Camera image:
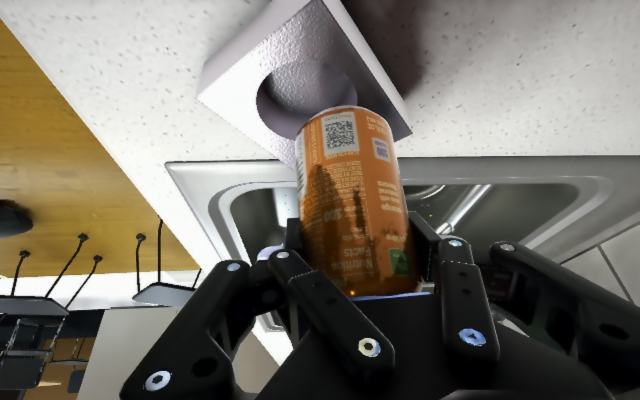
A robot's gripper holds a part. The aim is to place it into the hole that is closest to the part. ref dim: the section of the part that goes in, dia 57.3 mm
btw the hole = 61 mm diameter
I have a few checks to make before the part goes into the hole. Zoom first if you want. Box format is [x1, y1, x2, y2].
[140, 10, 480, 350]
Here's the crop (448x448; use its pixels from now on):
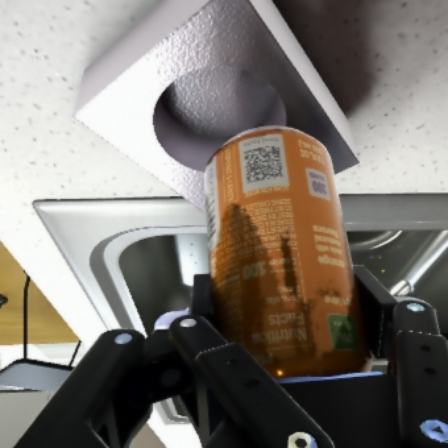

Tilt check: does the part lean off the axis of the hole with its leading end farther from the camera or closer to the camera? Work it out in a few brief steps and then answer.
If it were straight, the part would be seen about 45° from end-on
It's seen about 54° from end-on
Its tail end leans 54 - 45 = 9° farther from the camera, so its leading end points closer to the camera
So: Closer

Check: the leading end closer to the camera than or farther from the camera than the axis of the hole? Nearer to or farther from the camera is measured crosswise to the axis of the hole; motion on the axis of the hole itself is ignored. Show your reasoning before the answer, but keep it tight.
Leading end at (265, 158), hole at (220, 127)
Gap along the axis ≈ 13.2 mm
Pushed straight in, it lands at (263, 139)
Its miss has a component of 15.7 px farther from the camera
Scale that way ≈ 1.67 px/mm
Offset = 15.7 / 1.67 = 9.4 mm
So: Farther
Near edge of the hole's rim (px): (211, 66)
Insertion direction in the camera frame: [-0.05, -0.84, 0.54]
